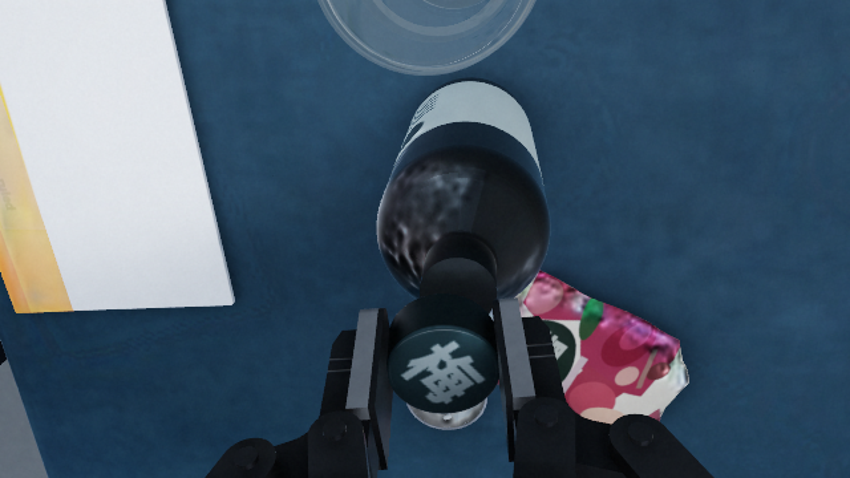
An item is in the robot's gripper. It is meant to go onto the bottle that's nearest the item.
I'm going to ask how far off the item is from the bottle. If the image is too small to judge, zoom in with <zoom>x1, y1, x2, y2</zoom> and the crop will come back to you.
<zoom>360, 200, 580, 420</zoom>
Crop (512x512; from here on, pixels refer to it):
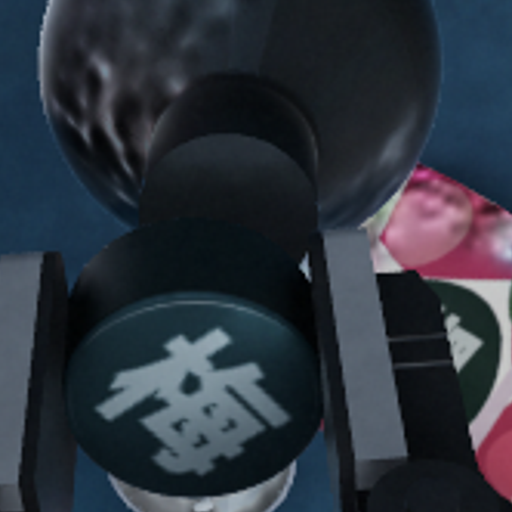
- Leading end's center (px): [192, 319]
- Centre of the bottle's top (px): [227, 215]
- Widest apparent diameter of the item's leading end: 250 px
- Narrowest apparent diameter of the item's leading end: 199 px
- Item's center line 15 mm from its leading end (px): [193, 404]
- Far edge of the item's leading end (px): [182, 415]
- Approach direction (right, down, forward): [0.08, -0.40, 0.91]
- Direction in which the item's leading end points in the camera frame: [0.01, -0.50, 0.86]
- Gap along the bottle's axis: 26.0 mm
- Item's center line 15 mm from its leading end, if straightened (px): [184, 391]
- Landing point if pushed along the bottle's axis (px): [203, 217]

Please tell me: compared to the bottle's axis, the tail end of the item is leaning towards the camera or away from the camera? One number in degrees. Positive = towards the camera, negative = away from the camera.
-6

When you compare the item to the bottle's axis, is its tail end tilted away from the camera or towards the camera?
Away
